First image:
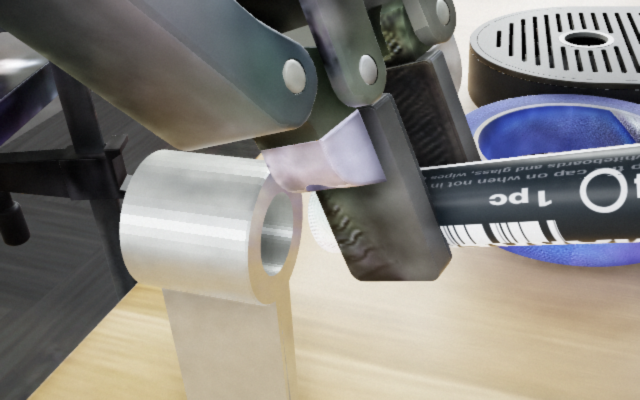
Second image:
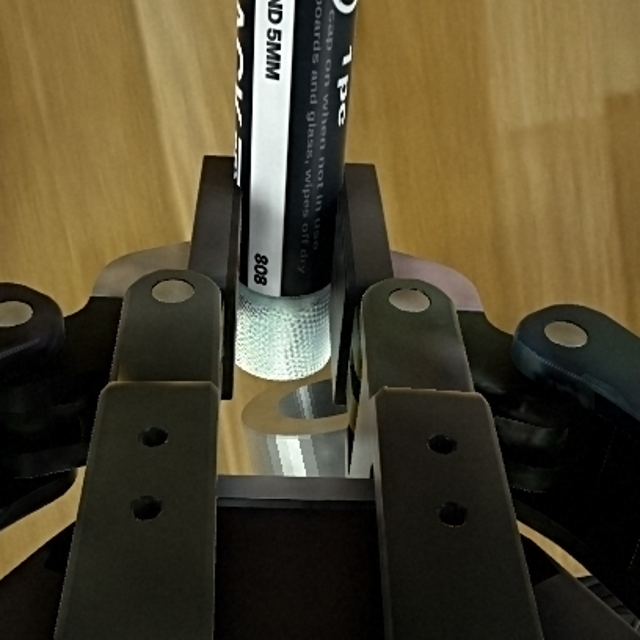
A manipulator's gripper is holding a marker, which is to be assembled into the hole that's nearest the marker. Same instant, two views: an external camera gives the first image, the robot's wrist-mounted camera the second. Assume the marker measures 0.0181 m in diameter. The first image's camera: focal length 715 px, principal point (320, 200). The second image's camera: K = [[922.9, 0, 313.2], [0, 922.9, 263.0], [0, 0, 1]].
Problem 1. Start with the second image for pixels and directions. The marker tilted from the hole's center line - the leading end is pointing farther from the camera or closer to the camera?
farther
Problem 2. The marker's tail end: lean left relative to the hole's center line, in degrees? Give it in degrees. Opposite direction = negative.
-13
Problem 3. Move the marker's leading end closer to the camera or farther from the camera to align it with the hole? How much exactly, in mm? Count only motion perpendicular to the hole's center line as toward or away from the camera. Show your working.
The second image: leading end at (280, 349), hole at (330, 396)
The first image: leading end at (332, 214), hole at (277, 234)
Let g be the gap along the axis, d the offset away from the second image's camera, and s the offset to the right in the second image
s ≈ -7.0 mm
In the second image it looks 10.0 mm out along the axis: 0.94 g + 0.34 d + 0.01 s = 10.0
In the first image it looks -6.4 mm across the axis (down is positive): 0.76 d + 0.64 s = -6.4
Solving: g = 11.6 mm, d = -2.5 mm
=> farther, 2.5 mm
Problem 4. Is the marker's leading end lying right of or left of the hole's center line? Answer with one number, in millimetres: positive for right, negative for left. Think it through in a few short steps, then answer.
Leading end at (280, 349), hole at (330, 396)
Gap along the axis ≈ 11.6 mm
Pushed straight in, it lands at (293, 409)
Its miss has a component of 38.7 px left
Scale that way ≈ 5.49 px/mm
Offset = 38.7 / 5.49 = 7.0 mm
=> -7.0
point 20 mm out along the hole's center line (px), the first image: (359, 245)
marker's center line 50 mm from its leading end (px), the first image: (532, 200)
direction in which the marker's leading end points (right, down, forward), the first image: [-0.75, 0.07, 0.65]
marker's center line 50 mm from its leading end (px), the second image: (293, 82)
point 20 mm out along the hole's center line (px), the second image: (308, 292)
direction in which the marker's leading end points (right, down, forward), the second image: [-0.06, 0.85, 0.53]
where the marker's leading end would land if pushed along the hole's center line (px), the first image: (287, 208)
